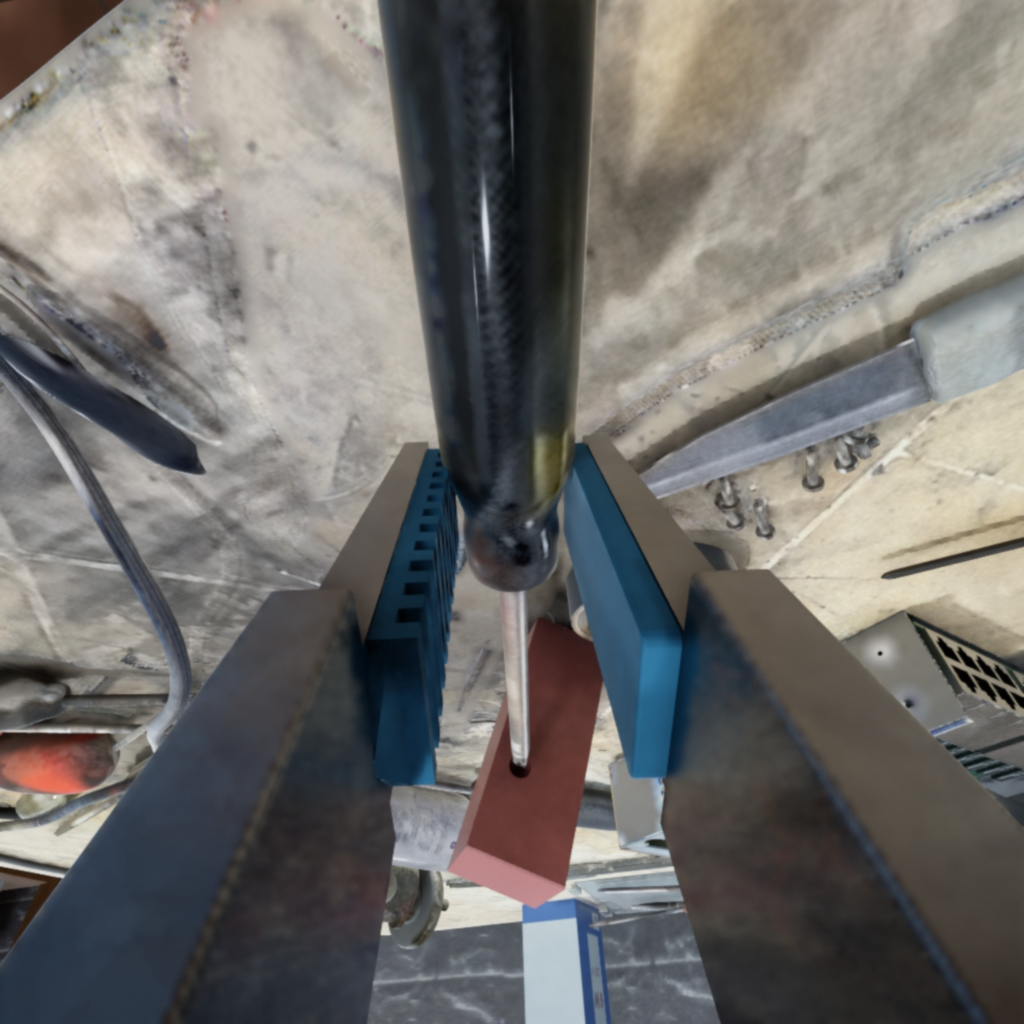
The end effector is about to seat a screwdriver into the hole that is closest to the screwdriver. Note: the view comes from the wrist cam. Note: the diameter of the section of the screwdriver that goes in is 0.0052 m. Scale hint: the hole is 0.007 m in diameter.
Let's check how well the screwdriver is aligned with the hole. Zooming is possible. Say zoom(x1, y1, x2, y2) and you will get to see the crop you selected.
zoom(490, 690, 600, 800)
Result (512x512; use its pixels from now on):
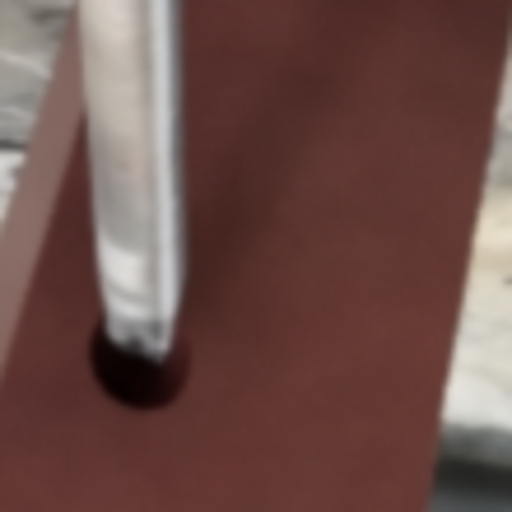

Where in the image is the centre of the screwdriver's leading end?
(146, 346)

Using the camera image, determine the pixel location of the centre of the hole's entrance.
(140, 354)

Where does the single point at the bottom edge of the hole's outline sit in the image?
(141, 411)

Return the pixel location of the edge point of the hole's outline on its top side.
(140, 299)

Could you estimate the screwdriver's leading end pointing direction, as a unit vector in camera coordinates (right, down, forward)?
[0.03, 0.69, 0.72]

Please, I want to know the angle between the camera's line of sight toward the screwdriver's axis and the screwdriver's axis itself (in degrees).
19°

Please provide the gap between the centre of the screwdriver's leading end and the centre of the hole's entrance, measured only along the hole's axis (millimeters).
2.3 mm

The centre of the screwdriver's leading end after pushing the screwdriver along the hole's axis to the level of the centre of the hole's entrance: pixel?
(136, 358)

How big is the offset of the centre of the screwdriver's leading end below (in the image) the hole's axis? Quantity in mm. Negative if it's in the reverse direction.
0.3

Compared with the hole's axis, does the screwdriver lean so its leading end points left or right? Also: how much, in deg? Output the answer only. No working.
Right, 17°

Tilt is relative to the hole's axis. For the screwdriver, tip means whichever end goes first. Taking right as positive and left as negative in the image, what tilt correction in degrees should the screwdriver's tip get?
-17°

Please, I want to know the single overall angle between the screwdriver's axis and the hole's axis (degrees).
17°
